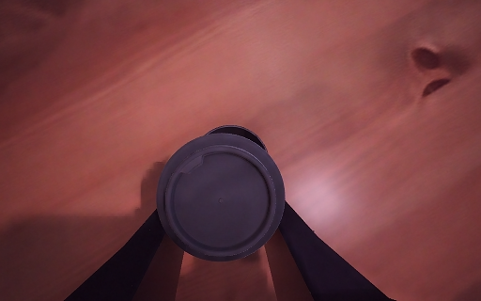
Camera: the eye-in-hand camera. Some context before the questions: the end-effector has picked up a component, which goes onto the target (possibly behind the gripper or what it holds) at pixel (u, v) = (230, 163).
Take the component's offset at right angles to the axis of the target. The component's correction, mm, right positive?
3.1 mm

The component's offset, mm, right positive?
-3.1 mm

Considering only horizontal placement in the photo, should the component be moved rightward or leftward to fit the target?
It should be moved rightward.

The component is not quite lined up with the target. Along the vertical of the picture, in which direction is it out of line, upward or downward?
Downward

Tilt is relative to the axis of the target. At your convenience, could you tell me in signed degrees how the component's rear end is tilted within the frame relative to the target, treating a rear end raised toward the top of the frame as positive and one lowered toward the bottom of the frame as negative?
-11°

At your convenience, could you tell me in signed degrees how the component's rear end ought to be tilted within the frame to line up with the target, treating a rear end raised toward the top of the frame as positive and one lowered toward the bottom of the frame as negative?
+11°

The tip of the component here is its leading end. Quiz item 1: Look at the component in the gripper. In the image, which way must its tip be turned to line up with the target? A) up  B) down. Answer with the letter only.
B
